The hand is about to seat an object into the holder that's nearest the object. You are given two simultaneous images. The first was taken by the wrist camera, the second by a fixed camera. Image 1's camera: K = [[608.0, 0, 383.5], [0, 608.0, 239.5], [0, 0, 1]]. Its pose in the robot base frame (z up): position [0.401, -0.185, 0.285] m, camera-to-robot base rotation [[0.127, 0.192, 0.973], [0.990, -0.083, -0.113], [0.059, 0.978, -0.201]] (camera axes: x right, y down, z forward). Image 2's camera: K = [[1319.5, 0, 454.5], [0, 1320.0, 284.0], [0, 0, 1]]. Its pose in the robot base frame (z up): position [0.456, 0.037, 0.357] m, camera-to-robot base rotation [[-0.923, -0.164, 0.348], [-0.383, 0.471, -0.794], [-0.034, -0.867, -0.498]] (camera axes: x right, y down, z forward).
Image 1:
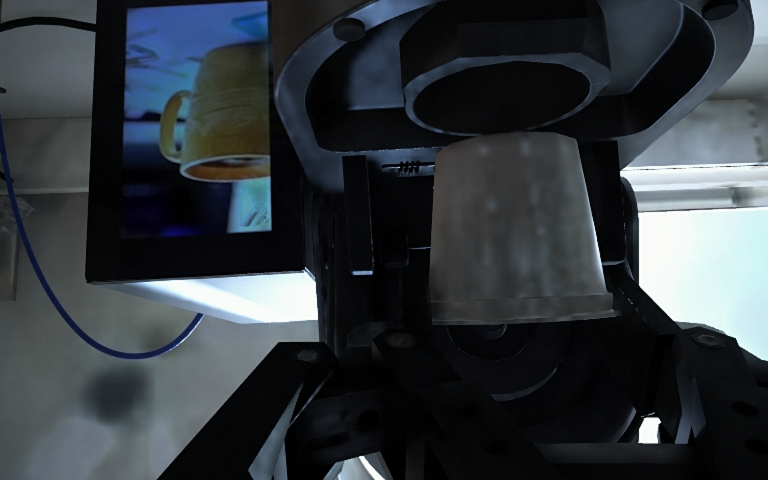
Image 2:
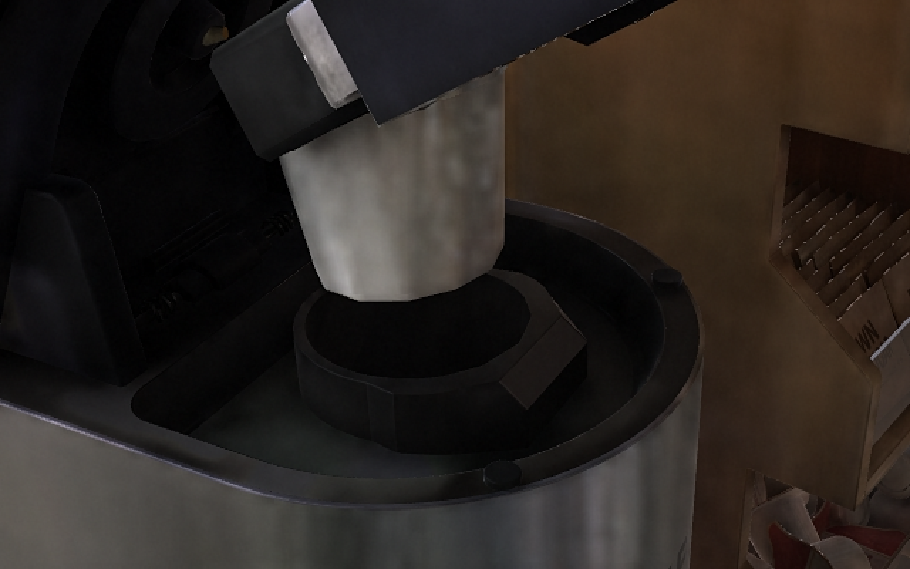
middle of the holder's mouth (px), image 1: [499, 100]
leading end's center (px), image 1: [505, 148]
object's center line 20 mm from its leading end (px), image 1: [510, 224]
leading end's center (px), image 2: [410, 261]
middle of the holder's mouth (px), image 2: [417, 318]
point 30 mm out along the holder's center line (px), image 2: [410, 185]
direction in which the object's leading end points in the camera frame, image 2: [0.13, 0.89, 0.44]
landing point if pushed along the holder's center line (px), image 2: [413, 318]
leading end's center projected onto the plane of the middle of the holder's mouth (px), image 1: [500, 102]
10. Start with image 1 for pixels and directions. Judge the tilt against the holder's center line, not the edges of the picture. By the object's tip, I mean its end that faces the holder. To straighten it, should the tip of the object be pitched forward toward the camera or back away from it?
The tip should be pitched back away from the camera.
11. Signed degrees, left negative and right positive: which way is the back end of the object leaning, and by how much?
-2°
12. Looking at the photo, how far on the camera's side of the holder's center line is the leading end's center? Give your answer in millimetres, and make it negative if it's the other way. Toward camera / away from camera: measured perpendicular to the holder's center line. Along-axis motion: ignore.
-1
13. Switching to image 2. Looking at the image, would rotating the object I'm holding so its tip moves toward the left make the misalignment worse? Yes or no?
No
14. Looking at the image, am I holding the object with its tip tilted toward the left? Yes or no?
No
